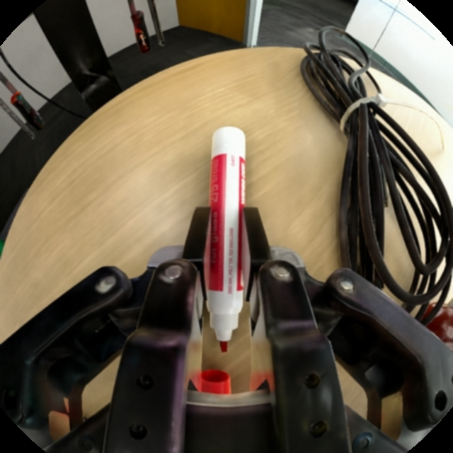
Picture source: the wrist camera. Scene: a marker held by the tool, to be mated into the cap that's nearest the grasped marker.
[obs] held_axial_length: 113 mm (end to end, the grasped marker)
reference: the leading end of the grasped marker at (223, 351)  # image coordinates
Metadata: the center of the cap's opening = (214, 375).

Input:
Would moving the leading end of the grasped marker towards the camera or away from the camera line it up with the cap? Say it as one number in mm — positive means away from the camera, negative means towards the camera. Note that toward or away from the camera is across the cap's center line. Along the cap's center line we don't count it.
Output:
+2

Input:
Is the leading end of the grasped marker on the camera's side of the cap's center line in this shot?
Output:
yes

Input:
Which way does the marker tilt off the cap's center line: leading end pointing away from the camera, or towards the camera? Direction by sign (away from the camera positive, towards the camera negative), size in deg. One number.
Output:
+3

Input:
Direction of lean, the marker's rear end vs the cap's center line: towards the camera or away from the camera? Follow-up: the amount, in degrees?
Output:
3 deg towards
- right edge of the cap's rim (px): (228, 376)
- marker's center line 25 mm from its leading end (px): (225, 302)
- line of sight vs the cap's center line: 61 deg
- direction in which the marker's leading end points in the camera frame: [-0.02, 0.98, -0.20]
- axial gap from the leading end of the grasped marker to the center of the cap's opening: 15 mm
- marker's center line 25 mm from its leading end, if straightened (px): (225, 301)
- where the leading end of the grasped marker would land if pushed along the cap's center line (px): (223, 377)
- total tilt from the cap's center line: 3 deg
